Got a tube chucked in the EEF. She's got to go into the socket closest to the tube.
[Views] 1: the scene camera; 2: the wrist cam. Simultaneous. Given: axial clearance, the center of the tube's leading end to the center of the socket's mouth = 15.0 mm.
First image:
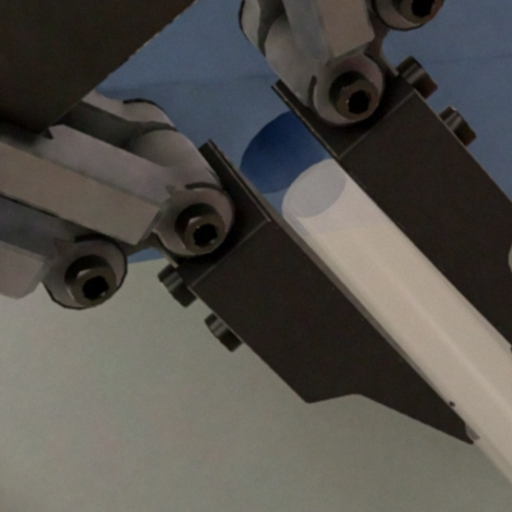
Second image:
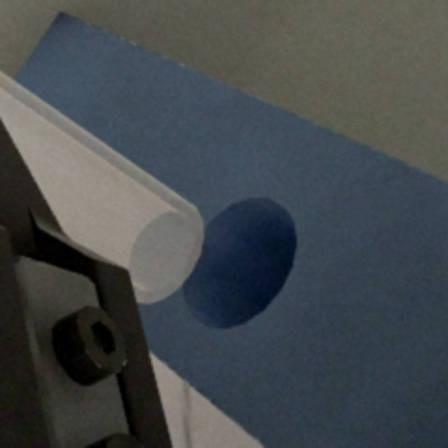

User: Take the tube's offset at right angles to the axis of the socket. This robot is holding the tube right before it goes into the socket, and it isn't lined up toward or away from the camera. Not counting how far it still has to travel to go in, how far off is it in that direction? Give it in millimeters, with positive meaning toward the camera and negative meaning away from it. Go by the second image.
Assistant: +5.9 mm

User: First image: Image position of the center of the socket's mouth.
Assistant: (287, 150)

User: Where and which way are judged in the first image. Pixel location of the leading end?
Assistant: (318, 192)

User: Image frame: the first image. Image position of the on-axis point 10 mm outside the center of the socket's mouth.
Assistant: (321, 189)

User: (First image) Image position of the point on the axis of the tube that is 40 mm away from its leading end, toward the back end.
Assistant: (471, 367)

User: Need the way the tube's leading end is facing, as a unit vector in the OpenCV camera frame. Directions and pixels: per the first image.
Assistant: [-0.60, -0.59, 0.54]

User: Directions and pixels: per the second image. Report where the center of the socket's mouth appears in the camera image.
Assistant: (237, 261)

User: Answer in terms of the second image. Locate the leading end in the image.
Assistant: (160, 250)

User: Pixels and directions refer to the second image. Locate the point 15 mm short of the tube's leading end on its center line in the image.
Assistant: (68, 189)

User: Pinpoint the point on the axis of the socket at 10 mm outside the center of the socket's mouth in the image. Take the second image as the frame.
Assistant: (183, 222)

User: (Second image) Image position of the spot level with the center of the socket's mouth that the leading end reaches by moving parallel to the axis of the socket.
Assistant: (246, 310)

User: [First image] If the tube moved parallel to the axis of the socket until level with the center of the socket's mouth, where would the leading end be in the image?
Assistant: (266, 132)

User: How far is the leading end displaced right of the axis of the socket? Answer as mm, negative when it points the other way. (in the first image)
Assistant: -0.6

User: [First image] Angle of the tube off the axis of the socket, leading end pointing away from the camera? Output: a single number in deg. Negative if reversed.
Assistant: 1
